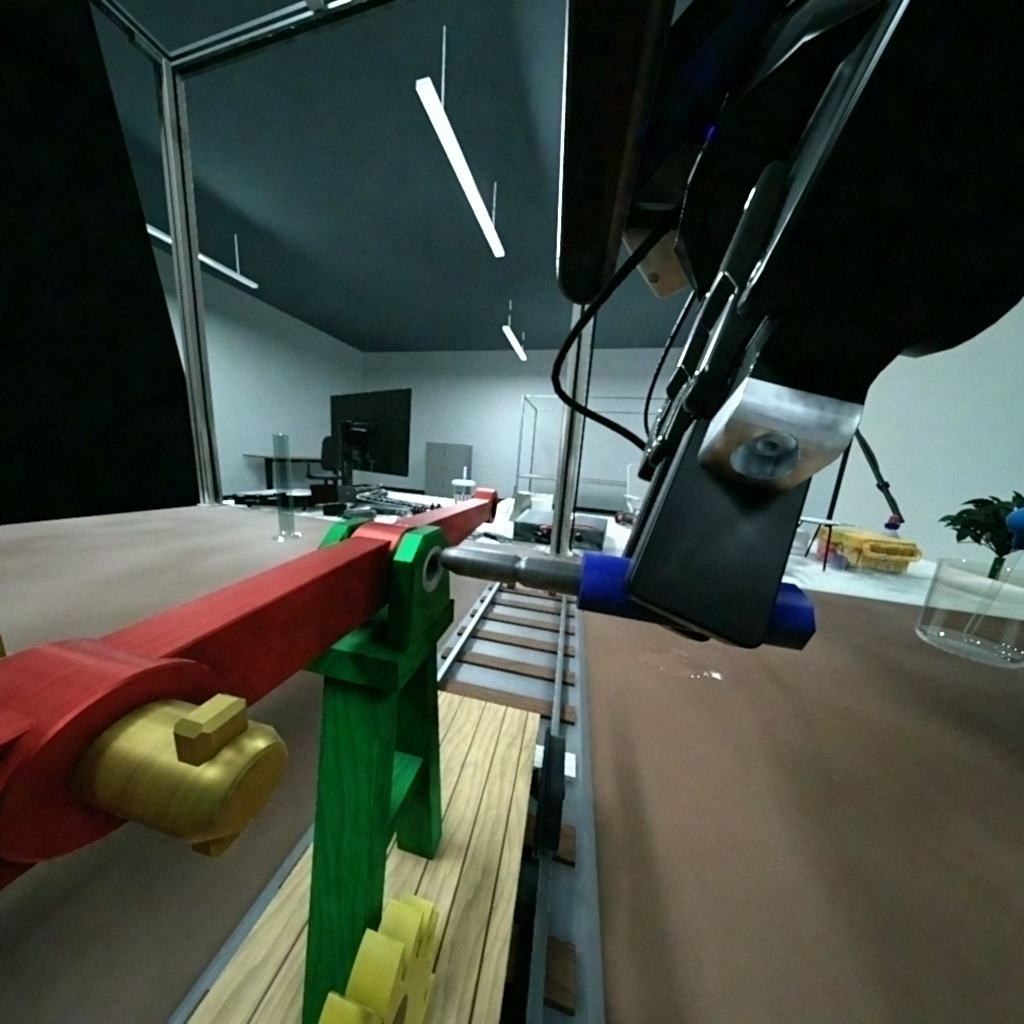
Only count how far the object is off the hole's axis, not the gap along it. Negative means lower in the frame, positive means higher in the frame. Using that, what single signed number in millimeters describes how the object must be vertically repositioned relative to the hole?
-3.1 mm
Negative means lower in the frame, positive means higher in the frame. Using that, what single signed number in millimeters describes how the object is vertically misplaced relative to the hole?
+3.1 mm
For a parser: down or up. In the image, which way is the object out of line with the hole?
up
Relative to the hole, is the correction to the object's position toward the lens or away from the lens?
Away from the lens
